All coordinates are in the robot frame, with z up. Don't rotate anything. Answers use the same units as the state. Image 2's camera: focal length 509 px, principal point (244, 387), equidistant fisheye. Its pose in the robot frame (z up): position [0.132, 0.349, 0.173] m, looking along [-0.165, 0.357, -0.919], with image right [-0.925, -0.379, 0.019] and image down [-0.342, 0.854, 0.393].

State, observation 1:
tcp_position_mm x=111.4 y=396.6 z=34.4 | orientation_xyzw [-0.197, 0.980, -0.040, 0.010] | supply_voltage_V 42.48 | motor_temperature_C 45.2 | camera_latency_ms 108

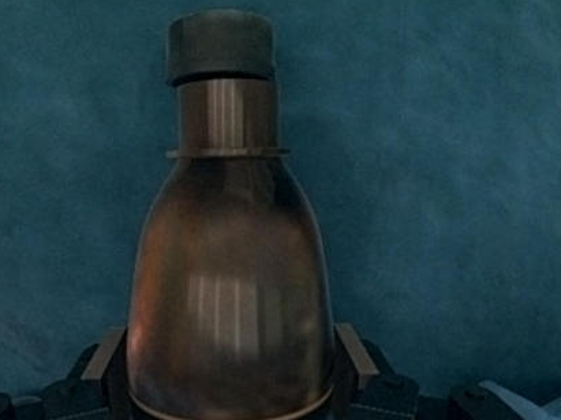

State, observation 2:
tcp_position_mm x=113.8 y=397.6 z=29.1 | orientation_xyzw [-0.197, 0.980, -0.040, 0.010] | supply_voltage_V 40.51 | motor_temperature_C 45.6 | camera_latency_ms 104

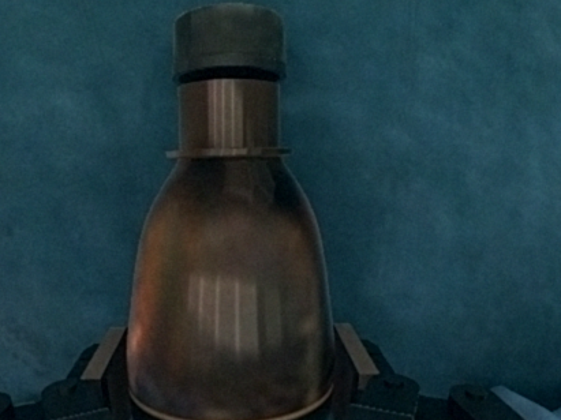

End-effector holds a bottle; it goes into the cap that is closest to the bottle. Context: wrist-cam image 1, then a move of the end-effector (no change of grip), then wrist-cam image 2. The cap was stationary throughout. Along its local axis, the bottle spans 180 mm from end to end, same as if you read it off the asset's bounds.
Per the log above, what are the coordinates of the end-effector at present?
x=113.8 y=397.6 z=29.1
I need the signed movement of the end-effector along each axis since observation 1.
x=2.4 y=1.0 z=-5.3
